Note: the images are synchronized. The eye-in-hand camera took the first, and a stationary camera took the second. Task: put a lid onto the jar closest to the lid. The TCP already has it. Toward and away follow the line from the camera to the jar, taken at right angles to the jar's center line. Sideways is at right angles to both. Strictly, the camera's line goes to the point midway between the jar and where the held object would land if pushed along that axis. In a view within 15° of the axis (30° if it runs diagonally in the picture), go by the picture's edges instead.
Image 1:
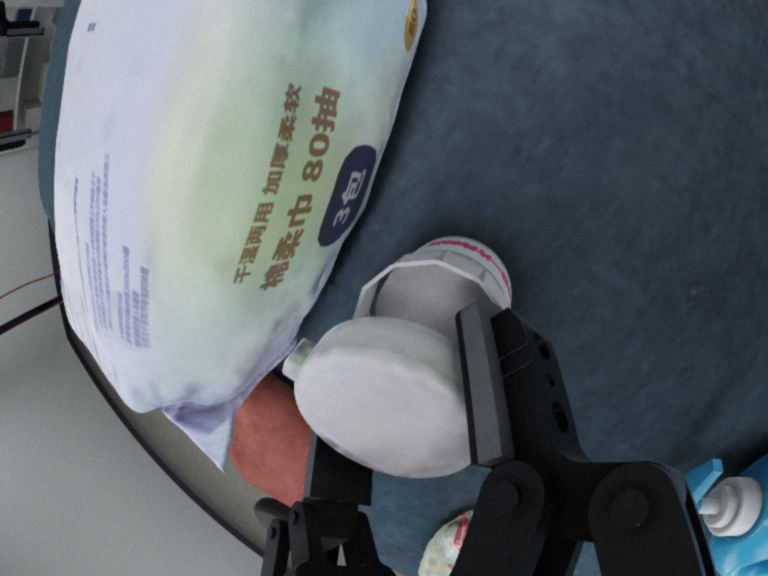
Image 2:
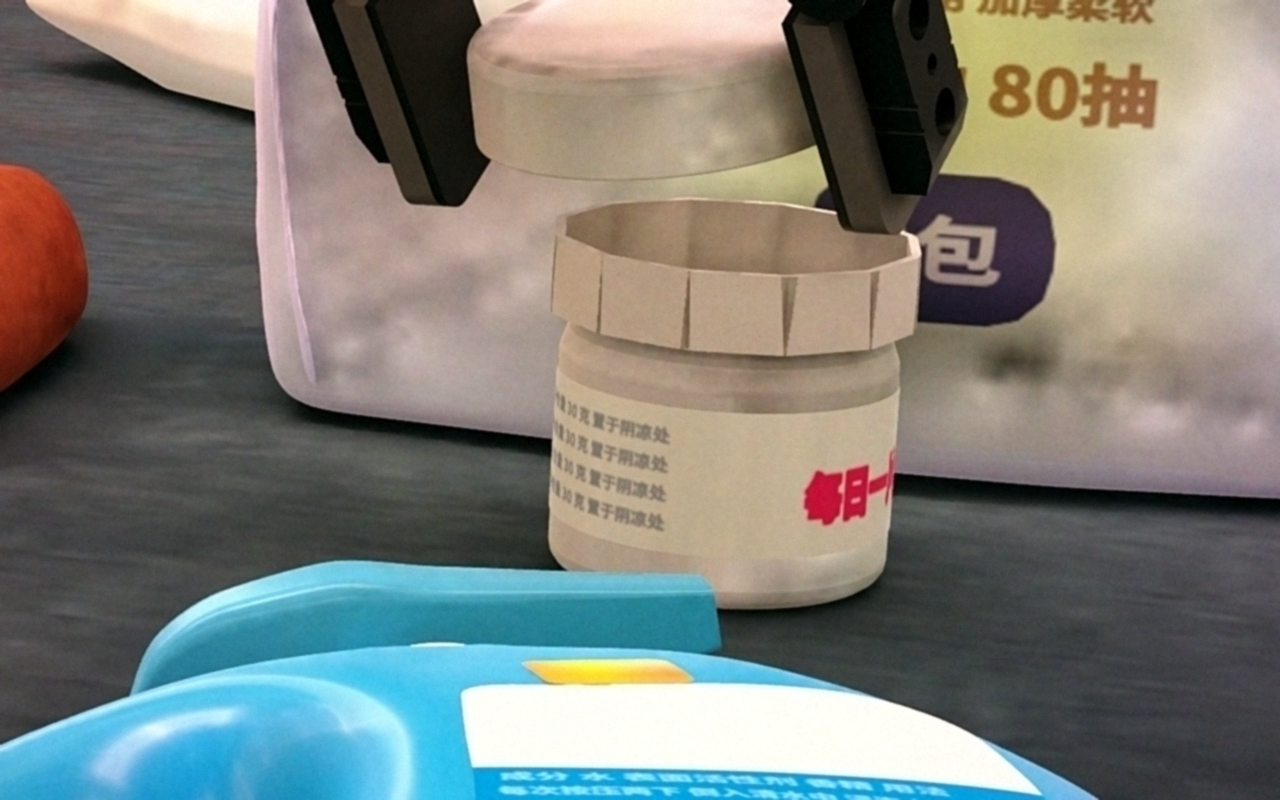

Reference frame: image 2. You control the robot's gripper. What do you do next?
Swing the lid's tail end 9° right and 6° away from the camera, pivoting on its leading end. Shift the lid 10.3 mm right. Then push it straight on.
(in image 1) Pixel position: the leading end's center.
(398,391)
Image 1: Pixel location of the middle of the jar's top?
(427,340)
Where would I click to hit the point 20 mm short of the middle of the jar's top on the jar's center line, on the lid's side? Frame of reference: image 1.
(406,377)
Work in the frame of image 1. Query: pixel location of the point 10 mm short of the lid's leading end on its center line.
(386,418)
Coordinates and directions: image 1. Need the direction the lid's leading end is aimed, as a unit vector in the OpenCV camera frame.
[0.32, -0.50, 0.80]
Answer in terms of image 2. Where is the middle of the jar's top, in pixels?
(737,235)
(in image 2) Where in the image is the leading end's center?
(668,122)
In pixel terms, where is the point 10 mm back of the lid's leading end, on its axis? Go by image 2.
(661,51)
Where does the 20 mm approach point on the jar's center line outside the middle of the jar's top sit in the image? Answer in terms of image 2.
(746,91)
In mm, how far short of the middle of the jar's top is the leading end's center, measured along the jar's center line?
15.1 mm
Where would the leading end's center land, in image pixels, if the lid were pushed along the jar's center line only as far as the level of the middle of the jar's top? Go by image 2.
(662,230)
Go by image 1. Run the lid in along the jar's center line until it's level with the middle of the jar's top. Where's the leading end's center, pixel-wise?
(414,363)
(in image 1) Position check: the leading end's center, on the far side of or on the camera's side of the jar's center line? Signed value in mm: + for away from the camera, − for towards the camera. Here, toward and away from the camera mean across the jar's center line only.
10.3
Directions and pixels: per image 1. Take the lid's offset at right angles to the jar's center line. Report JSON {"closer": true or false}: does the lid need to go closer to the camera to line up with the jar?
{"closer": true}
